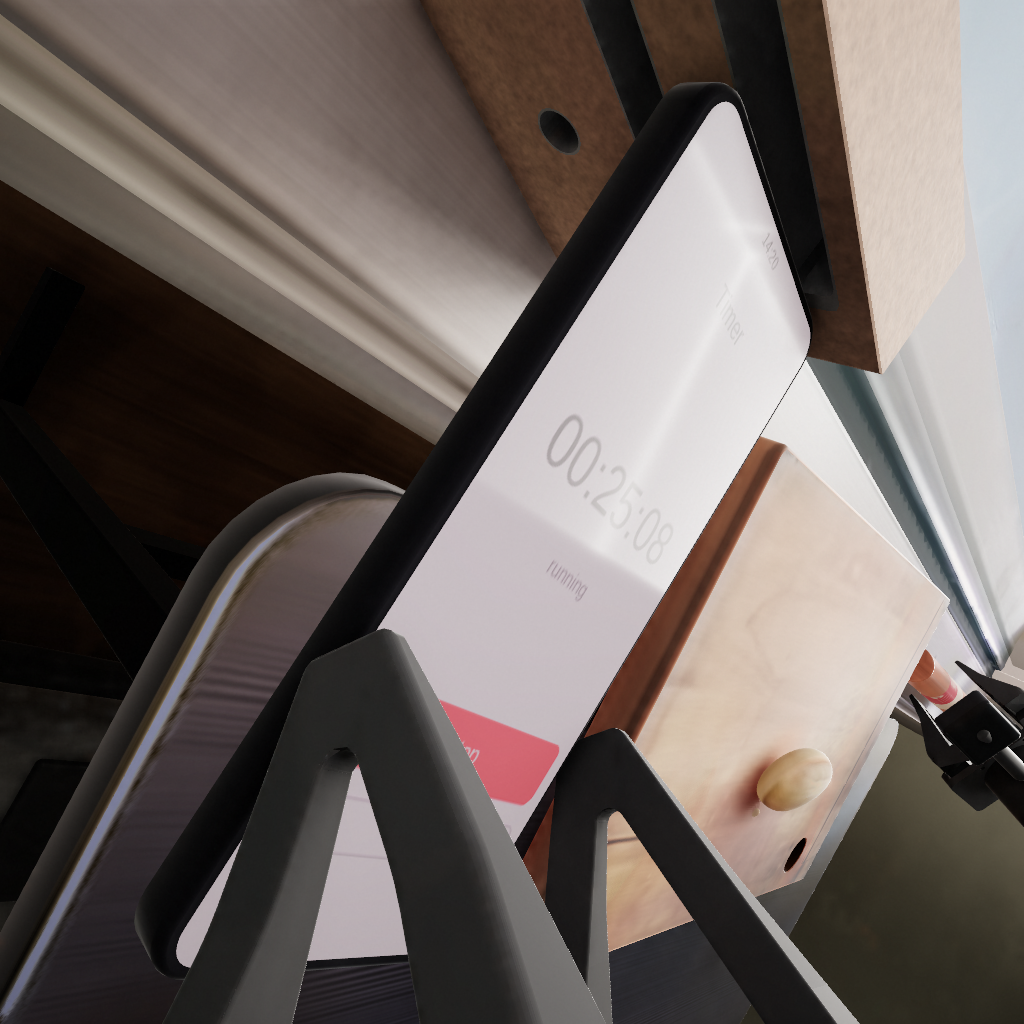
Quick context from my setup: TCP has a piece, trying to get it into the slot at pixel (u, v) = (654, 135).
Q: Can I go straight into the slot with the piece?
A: No. Swing the piece's rear end 5.9° left and 3.8° towards the camera, pivoting on its leading end. Move the piece 27 mm left and 8 mm away from the camera. Then slide it straight in.
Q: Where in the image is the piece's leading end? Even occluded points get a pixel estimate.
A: x=764, y=221
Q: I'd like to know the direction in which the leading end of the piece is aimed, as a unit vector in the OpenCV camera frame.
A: [0.53, -0.84, 0.10]
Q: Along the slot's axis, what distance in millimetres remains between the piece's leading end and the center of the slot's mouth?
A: 5 mm
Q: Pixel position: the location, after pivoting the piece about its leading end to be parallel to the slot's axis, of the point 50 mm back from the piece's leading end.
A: x=611, y=419
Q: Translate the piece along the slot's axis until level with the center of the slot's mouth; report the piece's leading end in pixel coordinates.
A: x=777, y=203
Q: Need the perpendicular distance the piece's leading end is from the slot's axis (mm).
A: 28 mm
